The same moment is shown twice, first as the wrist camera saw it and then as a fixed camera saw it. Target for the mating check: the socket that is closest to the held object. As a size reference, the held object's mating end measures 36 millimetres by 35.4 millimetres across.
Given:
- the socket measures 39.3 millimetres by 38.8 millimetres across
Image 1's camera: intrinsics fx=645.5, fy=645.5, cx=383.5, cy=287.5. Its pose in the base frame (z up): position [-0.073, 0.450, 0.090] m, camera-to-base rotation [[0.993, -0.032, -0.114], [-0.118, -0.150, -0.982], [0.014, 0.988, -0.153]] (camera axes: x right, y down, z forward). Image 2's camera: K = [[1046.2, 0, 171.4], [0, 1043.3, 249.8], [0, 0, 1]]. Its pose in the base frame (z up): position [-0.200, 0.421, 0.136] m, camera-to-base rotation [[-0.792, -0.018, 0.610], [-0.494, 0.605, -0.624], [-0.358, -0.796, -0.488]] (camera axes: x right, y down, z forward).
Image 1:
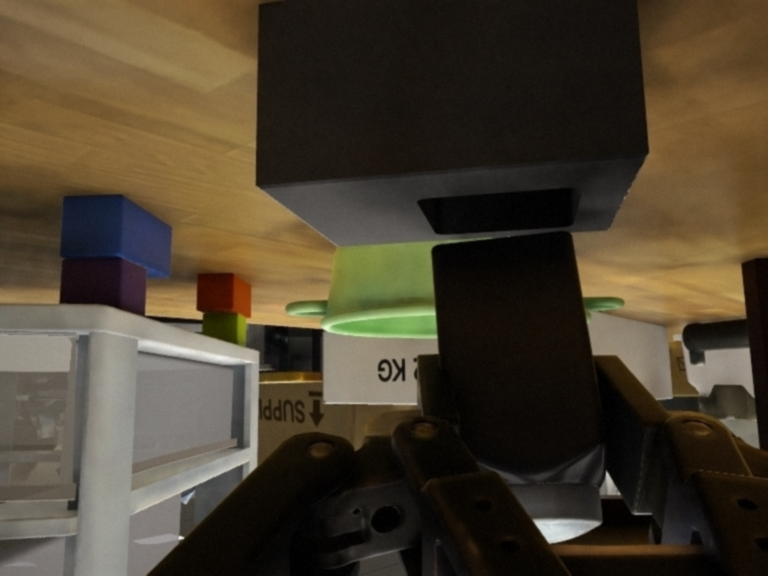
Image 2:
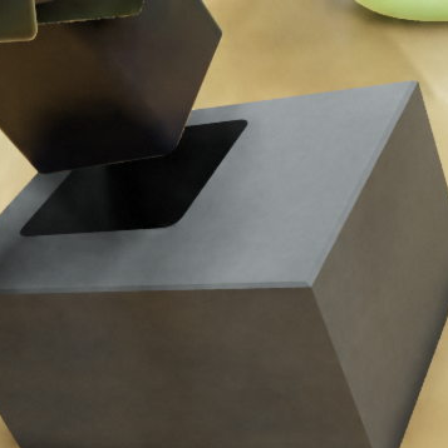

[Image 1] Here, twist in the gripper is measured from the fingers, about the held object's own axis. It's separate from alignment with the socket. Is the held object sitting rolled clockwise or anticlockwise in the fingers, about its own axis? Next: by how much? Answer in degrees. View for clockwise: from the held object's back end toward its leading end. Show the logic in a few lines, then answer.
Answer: Across its leading end, its midline runs from x=438, y=272 to x=569, y=259
Square in the fingers, that would run from x=438, y=267 to x=567, y=265
So it's rolled about 11° anticlockwise
Final answer: 11° anticlockwise
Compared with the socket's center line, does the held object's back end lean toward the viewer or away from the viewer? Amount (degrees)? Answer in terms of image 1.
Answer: 15° toward
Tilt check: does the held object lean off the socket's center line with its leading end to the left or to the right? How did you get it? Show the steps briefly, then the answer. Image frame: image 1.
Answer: Leading end at x=503, y=266
50 mm back along its center line: x=520, y=451
If it were straight, that would be at x=511, y=453
The difference has a component of 9.2 px to the right
At about 4.02 px/mm, that's 9.2 / 4.02 = 2.3 mm
Its back end leans asin(2.3 / 50) = 3° that way, so its leading end points to the left
Final answer: left
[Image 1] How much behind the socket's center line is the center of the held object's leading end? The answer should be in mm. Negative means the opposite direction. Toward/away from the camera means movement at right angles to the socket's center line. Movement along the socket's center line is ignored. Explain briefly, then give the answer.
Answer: Image 1: leading end at x=503, y=266, socket at x=500, y=214
Image 2: leading end at x=131, y=103, socket at x=134, y=176
Let g be the gap along the axis, d the offset away from image 1's camera, and s the offset to the right in image 1
s ≈ 0.1 mm
In image 1 it looks 14.2 mm out along the axis: 0.97 g + 0.26 d = 14.2
In image 2 it looks 5.6 mm across the axis (right is positive): 0.65 d - 0.76 s = 5.6
Solving: g = 12.3 mm, d = 8.7 mm
Final answer: +8.7
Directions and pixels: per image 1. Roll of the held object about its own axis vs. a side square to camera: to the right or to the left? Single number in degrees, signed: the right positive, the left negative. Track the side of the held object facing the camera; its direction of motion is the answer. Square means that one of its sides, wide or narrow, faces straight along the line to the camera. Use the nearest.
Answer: -1
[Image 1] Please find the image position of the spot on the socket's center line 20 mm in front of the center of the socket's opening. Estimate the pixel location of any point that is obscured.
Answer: x=503, y=288
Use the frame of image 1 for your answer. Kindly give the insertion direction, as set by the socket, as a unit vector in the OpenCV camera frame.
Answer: [-0.01, -0.99, 0.15]
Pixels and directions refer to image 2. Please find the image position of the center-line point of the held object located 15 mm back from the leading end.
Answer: x=91, y=50
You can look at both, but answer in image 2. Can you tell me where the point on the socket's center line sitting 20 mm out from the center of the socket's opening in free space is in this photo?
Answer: x=96, y=92
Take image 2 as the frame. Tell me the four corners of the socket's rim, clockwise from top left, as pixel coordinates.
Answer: x=101, y=136, x=252, y=117, x=175, y=227, x=13, y=237
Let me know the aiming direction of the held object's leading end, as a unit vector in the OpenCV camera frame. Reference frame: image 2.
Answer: [0.50, 0.61, 0.62]
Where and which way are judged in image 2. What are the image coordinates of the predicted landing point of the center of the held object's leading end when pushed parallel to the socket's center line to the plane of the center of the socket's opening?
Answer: x=153, y=153
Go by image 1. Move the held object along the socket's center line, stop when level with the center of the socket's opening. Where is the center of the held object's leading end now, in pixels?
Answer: x=501, y=222
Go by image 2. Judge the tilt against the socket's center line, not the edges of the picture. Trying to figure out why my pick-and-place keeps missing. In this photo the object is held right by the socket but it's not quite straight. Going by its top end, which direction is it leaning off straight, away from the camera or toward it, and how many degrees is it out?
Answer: Toward the camera, 10°
